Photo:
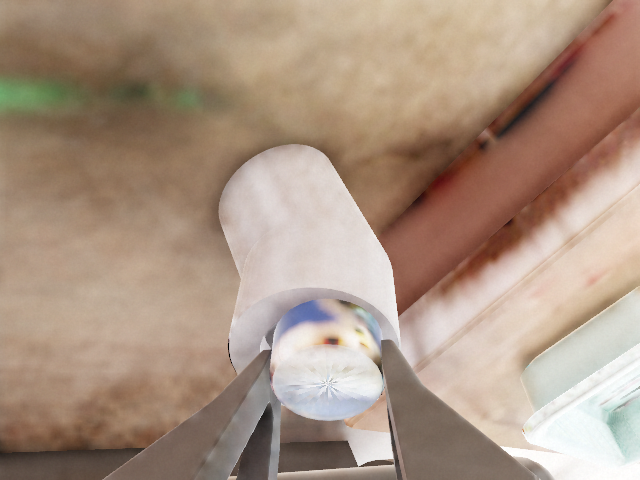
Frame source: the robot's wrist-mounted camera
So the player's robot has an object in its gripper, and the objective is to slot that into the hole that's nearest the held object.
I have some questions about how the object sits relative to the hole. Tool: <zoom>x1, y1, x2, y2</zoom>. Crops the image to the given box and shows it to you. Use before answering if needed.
<zoom>230, 230, 480, 480</zoom>
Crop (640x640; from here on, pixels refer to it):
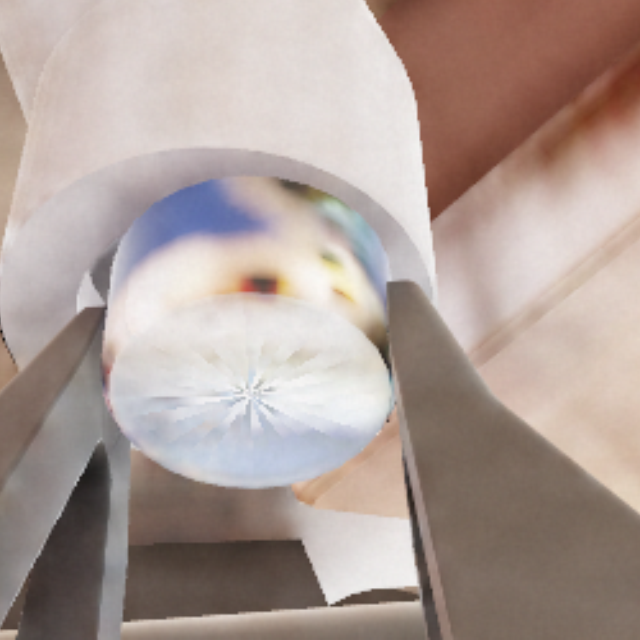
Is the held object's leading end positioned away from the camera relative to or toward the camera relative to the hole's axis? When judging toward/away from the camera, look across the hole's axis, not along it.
Toward
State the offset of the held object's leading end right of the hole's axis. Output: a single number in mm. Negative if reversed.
4
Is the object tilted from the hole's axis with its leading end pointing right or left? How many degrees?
0 degrees
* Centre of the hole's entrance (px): (215, 317)
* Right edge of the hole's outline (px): (356, 322)
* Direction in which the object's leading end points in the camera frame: [0.02, -0.56, 0.83]
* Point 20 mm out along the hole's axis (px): (208, 459)
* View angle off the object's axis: 44 degrees
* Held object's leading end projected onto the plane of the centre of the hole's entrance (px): (251, 269)
